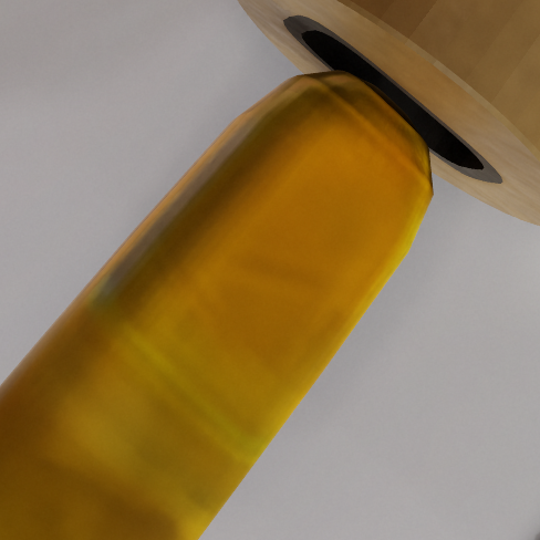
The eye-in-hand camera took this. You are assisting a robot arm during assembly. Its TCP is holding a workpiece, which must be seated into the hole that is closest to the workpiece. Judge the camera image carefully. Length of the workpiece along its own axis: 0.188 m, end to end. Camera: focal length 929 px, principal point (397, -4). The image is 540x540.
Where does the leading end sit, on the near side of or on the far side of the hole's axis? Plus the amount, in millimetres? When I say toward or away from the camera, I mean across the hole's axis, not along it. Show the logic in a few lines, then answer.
Leading end at (387, 104), hole at (391, 101)
Gap along the axis ≈ 0.6 mm
Pushed straight in, it lands at (389, 100)
Its miss has a component of 0.7 px to the far side
Scale that way ≈ 1.46 px/mm
Offset = 0.7 / 1.46 = 0.5 mm
So: Far side, 0.5 mm

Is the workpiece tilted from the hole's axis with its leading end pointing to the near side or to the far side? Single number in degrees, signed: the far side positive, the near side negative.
+10
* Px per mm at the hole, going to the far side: 1.5
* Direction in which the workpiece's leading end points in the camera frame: [0.57, -0.68, 0.46]
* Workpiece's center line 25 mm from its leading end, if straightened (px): (275, 254)
